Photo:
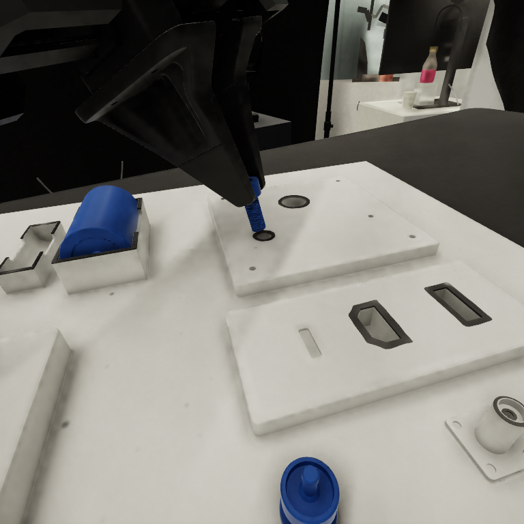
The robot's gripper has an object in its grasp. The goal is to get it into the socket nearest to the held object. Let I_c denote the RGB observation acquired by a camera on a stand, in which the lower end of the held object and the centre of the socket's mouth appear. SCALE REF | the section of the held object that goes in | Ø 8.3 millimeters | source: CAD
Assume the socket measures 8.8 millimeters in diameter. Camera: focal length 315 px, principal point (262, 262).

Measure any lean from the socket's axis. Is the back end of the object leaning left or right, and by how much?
Left, 11°
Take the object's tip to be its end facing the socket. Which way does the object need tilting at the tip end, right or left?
Left
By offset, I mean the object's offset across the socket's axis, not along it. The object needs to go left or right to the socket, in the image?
Right
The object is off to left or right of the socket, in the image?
Left
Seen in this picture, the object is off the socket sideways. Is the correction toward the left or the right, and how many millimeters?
Toward the right, 2.6 mm
